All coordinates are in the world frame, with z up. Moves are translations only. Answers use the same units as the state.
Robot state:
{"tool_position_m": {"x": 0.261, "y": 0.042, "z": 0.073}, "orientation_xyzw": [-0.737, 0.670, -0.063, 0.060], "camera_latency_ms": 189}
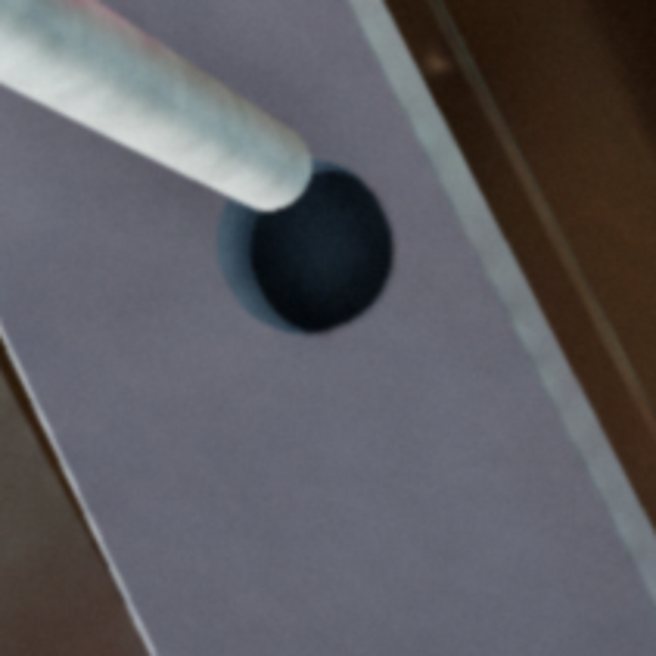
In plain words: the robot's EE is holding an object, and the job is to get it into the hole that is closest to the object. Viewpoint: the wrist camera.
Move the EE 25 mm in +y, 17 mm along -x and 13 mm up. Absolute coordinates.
{"x": 0.244, "y": 0.067, "z": 0.086}
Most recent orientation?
[-0.737, 0.670, -0.063, 0.060]
